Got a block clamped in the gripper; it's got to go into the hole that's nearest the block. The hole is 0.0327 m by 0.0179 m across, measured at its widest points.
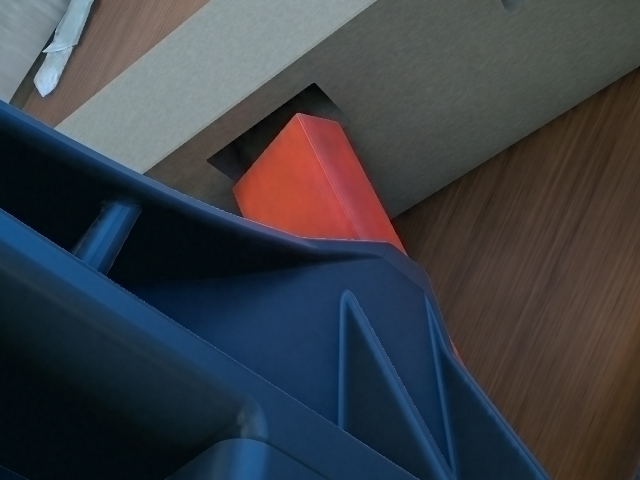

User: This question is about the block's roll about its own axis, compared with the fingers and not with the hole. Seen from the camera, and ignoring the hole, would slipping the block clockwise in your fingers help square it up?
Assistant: Yes

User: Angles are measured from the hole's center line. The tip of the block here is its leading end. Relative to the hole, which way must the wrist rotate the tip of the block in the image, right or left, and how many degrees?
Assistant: Right, 4 degrees

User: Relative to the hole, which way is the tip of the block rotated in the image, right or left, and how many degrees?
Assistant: Left, 4 degrees

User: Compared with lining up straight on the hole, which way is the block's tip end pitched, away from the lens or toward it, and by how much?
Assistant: Toward the lens, 9°

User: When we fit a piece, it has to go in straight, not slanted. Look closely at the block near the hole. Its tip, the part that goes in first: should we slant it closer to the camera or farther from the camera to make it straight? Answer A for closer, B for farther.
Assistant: B

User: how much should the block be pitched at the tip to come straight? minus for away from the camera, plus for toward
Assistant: -9°

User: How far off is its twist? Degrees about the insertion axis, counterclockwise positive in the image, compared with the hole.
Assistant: +21
